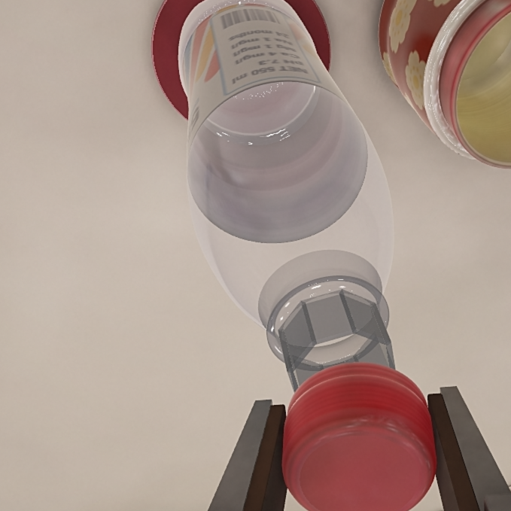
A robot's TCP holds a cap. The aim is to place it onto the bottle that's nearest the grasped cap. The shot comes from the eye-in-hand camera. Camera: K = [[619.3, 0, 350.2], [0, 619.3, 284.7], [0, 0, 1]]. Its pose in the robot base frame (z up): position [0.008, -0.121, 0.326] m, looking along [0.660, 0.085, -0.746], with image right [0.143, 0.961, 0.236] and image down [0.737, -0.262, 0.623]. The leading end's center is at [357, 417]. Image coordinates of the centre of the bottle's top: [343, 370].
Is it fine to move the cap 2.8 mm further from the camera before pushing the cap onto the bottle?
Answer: Not yet. That move goes the wrong way. Swing the cap's back end 10 degrees to the right and 13 degrees further from the camera, pivoting on its leading end. Move the cap 2.8 mm nearer to the camera. Then guide it straight on.

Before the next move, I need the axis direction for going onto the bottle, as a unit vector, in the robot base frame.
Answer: [0.00, 0.00, -1.00]

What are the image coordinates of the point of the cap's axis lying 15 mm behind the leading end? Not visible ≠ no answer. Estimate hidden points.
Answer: [359, 467]

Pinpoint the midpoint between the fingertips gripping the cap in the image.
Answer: [358, 428]

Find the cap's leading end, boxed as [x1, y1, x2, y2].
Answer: [287, 361, 428, 468]

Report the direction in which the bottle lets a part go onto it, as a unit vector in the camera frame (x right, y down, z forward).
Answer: [-0.24, -0.62, 0.75]

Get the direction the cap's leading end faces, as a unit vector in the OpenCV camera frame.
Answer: [-0.01, -0.49, 0.87]

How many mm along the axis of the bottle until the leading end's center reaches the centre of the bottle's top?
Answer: 12.1 mm

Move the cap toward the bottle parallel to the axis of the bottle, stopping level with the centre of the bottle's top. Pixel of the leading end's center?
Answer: [345, 378]
